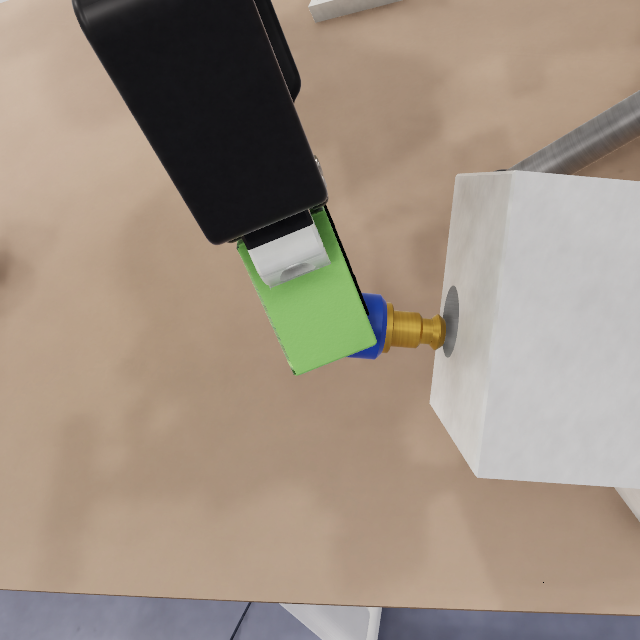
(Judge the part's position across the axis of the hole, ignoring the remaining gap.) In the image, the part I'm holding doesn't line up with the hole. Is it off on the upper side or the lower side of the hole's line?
lower
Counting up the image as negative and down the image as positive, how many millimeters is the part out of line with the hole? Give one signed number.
+3.2 mm
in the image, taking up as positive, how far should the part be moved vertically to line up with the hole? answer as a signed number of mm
+3.2 mm
